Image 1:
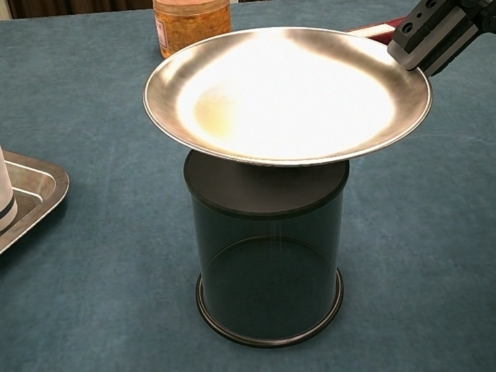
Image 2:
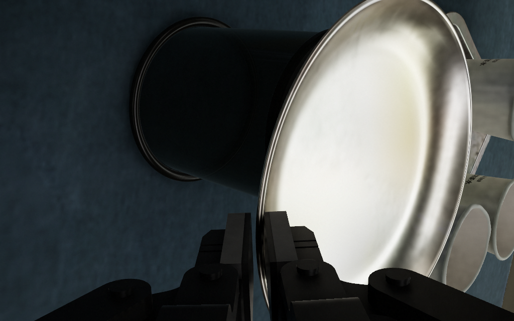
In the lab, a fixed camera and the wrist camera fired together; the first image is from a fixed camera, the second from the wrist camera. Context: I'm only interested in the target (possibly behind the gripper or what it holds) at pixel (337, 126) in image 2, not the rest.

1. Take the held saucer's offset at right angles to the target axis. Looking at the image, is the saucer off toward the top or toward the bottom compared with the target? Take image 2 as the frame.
It's off toward the bottom of the image.

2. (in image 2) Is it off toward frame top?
No

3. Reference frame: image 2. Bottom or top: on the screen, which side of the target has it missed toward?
bottom

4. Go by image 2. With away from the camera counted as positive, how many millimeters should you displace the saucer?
9.7 mm

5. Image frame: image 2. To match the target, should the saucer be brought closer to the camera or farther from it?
Farther
